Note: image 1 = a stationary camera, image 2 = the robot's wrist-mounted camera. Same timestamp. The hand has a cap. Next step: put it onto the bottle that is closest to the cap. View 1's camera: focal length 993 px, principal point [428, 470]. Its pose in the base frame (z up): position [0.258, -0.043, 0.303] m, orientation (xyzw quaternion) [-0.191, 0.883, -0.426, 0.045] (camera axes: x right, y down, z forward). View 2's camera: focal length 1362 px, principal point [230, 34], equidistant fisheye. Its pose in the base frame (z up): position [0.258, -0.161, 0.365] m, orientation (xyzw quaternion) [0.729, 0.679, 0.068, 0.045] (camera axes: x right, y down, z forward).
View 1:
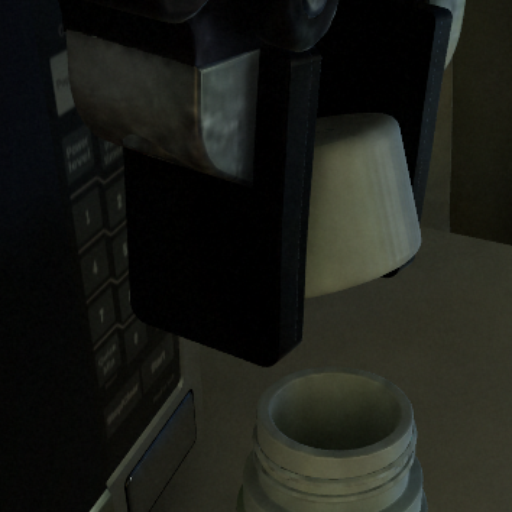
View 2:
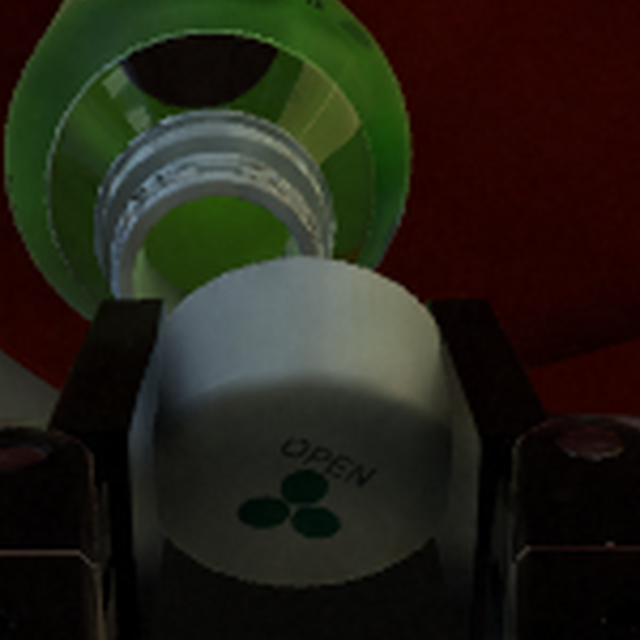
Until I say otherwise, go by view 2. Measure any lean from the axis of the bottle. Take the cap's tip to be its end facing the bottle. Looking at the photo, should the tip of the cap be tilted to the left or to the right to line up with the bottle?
To the left.
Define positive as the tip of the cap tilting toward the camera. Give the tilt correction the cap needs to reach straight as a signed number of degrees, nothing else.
-18
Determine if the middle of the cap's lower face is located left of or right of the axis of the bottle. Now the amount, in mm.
7.2 mm right
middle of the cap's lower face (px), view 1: [314, 268]
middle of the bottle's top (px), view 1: [335, 409]
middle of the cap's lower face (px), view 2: [299, 368]
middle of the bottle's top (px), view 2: [219, 278]
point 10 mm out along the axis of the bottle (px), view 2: [221, 307]
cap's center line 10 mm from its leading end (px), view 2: [300, 437]
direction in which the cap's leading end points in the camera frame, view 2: [0.03, -0.47, 0.88]
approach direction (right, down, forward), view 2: [-0.04, -0.16, 0.99]
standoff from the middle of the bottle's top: 28.2 mm
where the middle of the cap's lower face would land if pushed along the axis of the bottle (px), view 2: [279, 276]
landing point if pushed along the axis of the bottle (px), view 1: [312, 432]
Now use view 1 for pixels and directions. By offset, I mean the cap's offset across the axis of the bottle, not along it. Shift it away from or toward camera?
Away
